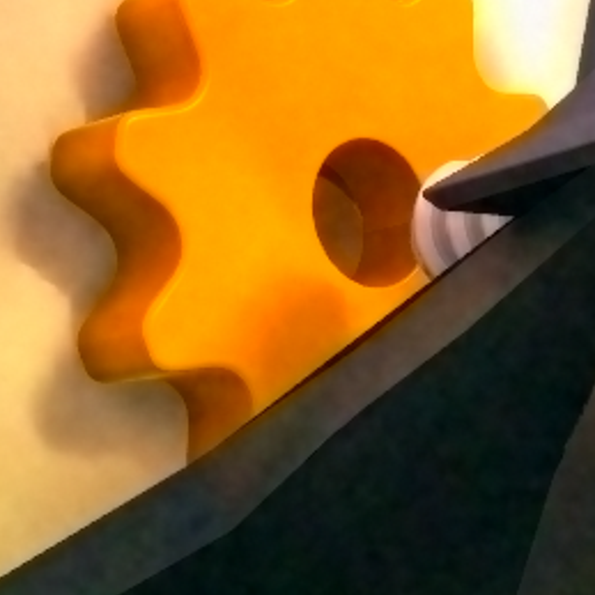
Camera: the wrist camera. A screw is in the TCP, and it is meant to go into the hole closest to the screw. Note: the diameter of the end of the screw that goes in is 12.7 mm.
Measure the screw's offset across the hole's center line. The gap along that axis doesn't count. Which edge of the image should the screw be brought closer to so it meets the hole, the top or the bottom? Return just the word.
top
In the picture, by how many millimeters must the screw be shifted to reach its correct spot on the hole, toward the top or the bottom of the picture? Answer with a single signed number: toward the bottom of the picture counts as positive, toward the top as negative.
-3 mm
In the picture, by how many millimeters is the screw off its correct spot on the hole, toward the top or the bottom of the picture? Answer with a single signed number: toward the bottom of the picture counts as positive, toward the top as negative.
+3 mm
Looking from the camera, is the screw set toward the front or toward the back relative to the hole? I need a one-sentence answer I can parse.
It is set toward the front.
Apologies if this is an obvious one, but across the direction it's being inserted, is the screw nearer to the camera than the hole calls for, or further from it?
nearer
